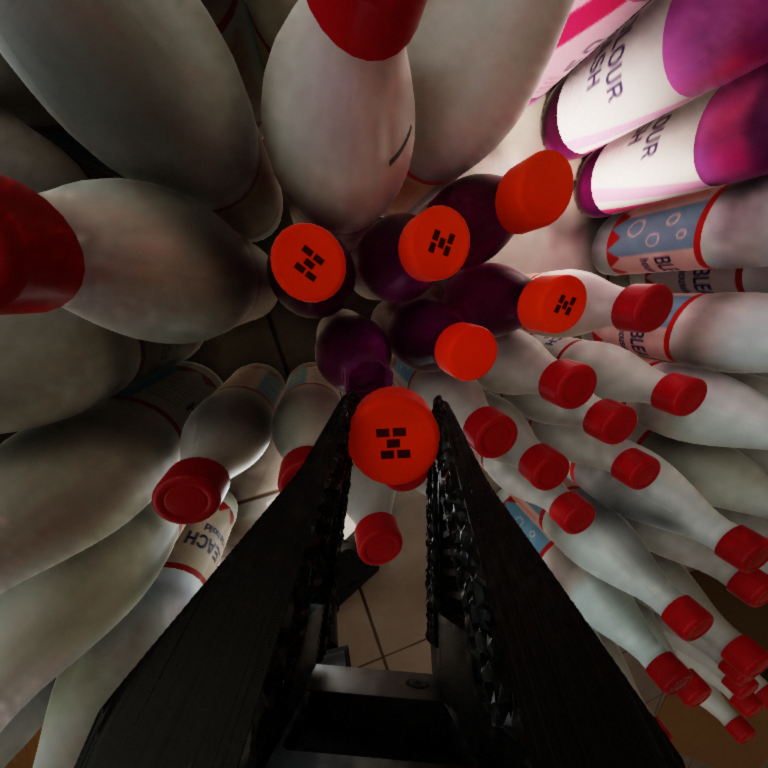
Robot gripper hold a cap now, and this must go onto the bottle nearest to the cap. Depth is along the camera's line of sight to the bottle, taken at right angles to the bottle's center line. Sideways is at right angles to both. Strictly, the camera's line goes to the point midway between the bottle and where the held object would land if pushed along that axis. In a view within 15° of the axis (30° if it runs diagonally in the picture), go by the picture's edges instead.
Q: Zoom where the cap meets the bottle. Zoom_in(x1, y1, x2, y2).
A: zoom_in(290, 340, 460, 510)
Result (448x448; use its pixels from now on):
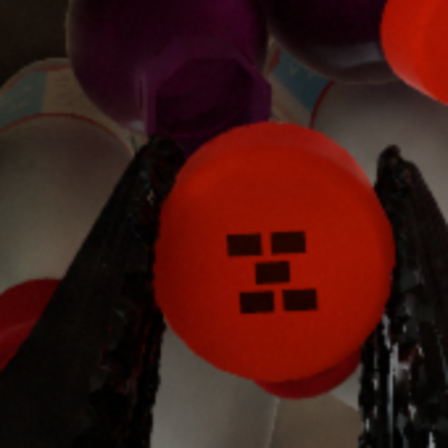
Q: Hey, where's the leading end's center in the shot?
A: (271, 229)
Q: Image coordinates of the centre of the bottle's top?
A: (210, 111)
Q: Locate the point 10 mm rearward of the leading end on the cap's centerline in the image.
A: (271, 254)
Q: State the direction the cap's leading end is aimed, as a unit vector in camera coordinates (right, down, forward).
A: [0.02, -0.15, 0.99]
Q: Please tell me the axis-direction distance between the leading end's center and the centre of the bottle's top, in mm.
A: 38.0 mm
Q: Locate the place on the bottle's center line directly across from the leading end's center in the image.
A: (259, 197)
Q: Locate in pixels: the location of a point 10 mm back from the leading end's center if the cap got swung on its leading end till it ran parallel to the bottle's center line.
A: (291, 266)
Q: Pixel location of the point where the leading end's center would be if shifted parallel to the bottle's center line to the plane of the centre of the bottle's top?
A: (219, 136)
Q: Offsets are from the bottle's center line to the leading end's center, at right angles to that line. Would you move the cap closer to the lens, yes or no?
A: Yes
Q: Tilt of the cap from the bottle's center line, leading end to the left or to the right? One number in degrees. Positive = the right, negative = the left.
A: 8
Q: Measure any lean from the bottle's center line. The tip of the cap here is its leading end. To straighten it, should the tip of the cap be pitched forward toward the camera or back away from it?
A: The tip should be pitched forward toward the camera.
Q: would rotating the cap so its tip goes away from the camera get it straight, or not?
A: no
